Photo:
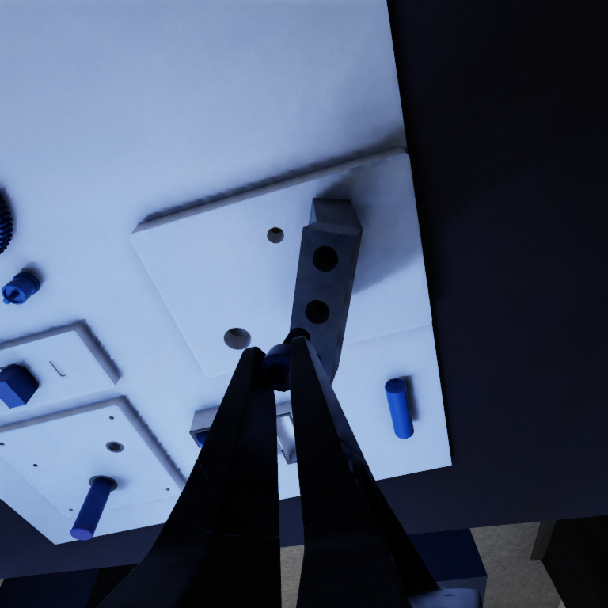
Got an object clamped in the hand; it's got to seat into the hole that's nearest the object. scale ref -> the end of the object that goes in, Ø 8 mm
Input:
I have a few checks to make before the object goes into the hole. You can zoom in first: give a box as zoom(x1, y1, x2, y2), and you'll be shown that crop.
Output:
zoom(260, 290, 360, 390)
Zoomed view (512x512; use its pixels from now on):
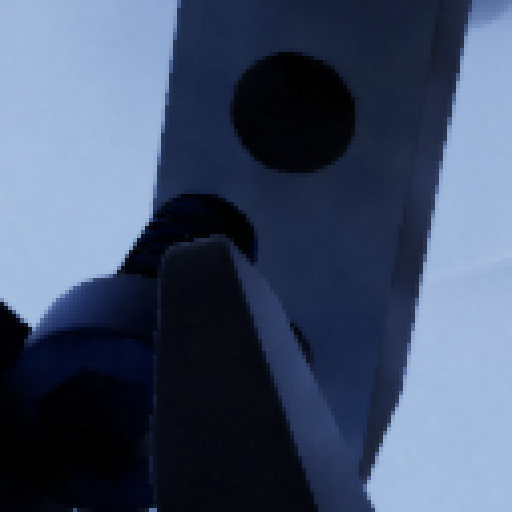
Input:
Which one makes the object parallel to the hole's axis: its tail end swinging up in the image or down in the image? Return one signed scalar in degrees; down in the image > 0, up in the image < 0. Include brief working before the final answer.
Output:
Leading end at [202, 242]
20 mm back along its center line: [134, 363]
If it were straight, that would be at [120, 358]
The difference has a component of 3.8 px down in the image
At about 14.75 px/mm, that's 3.8 / 14.75 = 0.3 mm
Its tail end leans asin(0.3 / 20) = 1° that way, so its leading end points up in the image
Final answer: -1
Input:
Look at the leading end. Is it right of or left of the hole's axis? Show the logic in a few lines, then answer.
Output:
Leading end at [202, 242], hole at [292, 114]
Gap along the axis ≈ 19.4 mm
Pushed straight in, it lands at [264, 155]
Its miss has a component of 27.7 px left
Scale that way ≈ 12.33 px/mm
Offset = 27.7 / 12.33 = 2.2 mm
Final answer: Left
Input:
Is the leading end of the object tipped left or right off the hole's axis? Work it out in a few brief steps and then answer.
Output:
Leading end at [202, 242]
20 mm back along its center line: [134, 363]
If it were straight, that would be at [120, 358]
The difference has a component of 13.5 px right
At about 15.53 px/mm, that's 13.5 / 15.53 = 0.9 mm
Its tail end leans asin(0.9 / 20) = 3° that way, so its leading end points left
Final answer: Left
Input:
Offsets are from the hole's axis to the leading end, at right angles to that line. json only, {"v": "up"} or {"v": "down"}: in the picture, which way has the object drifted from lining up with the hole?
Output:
{"v": "down"}
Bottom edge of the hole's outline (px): [292, 174]
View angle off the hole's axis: 22°
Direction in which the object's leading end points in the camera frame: [0.20, -0.30, 0.93]
